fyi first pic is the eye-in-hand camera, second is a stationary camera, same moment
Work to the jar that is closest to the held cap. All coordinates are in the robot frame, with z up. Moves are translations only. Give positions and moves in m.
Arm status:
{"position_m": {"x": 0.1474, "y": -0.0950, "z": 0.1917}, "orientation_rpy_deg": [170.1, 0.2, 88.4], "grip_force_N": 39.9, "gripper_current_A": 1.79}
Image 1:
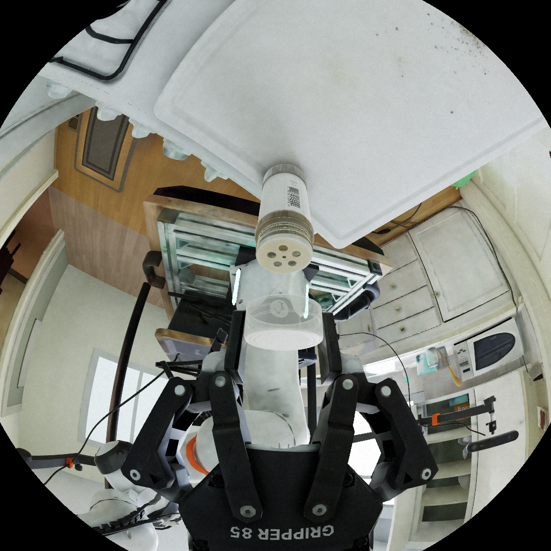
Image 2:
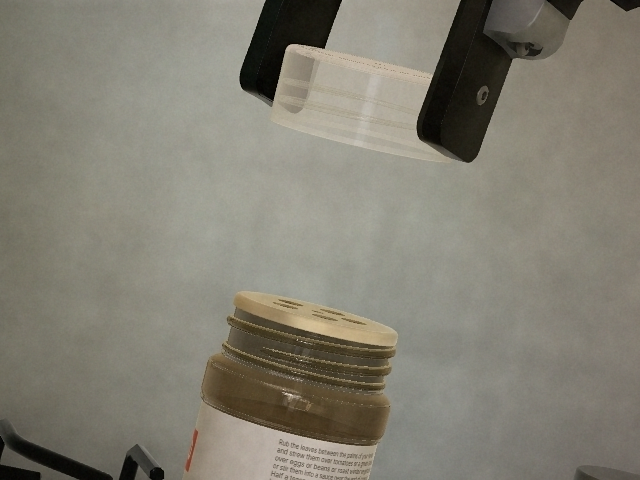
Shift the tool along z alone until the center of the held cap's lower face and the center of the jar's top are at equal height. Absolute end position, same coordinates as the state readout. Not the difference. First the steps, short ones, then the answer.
Now at {"x": 0.1474, "y": -0.0950, "z": 0.1917}
Move by {"x": 0.0000, "y": 0.0000, "z": -0.0413}
x: 0.1474 + 0.0000 = 0.1474
y: -0.0950 + 0.0000 = -0.0950
z: 0.1917 - 0.0413 = 0.1504
Answer: {"x": 0.1474, "y": -0.0950, "z": 0.1504}
